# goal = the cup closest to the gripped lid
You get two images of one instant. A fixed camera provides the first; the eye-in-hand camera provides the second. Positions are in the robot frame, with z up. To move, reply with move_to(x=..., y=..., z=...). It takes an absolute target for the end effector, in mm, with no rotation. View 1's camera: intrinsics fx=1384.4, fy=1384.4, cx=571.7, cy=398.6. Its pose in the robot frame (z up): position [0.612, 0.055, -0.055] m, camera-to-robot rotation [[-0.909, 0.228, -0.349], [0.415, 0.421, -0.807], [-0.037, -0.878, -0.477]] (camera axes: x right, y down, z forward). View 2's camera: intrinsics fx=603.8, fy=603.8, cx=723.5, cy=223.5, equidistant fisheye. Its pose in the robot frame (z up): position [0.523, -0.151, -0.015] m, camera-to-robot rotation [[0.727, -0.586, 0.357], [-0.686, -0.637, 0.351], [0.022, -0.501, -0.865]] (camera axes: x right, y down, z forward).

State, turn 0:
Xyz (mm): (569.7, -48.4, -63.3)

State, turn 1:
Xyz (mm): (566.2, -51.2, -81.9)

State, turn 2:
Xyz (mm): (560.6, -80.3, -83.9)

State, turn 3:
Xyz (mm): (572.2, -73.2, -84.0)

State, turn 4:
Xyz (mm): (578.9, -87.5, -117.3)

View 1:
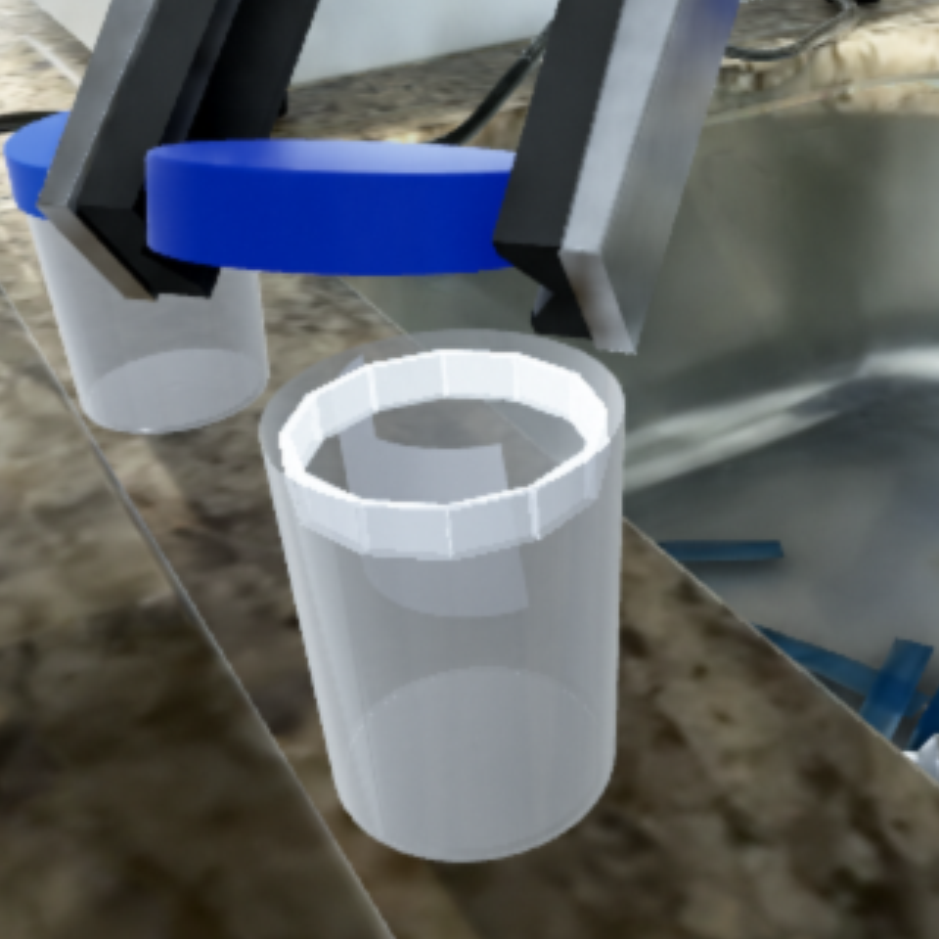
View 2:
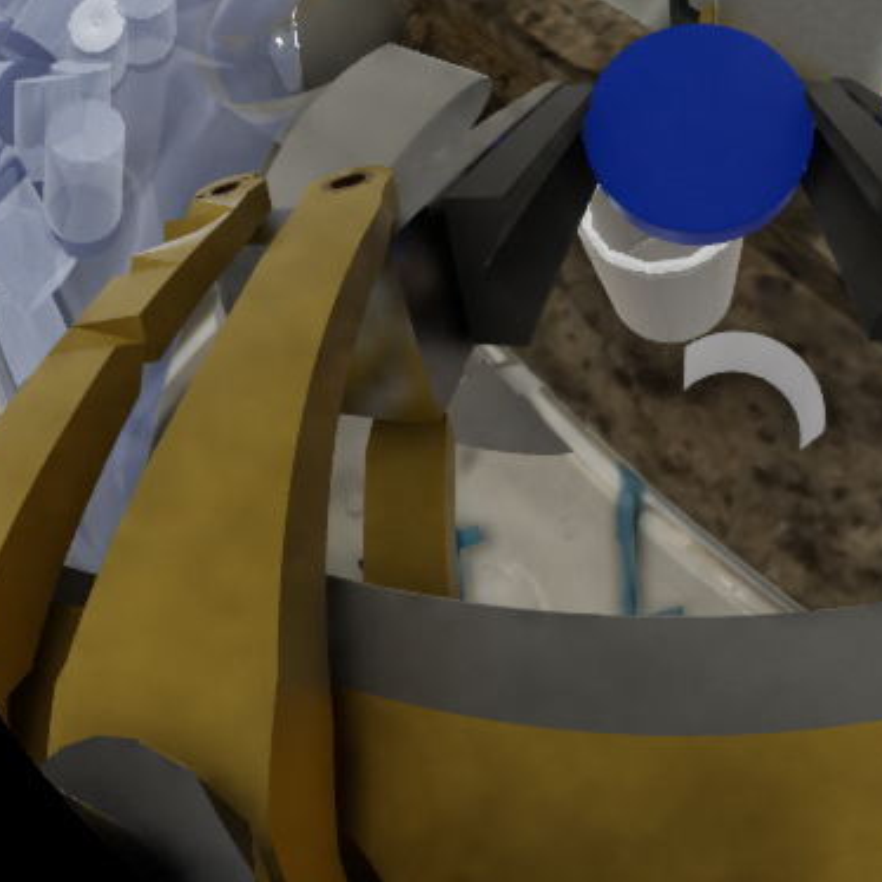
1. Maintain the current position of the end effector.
move_to(x=578.9, y=-87.5, z=-117.3)
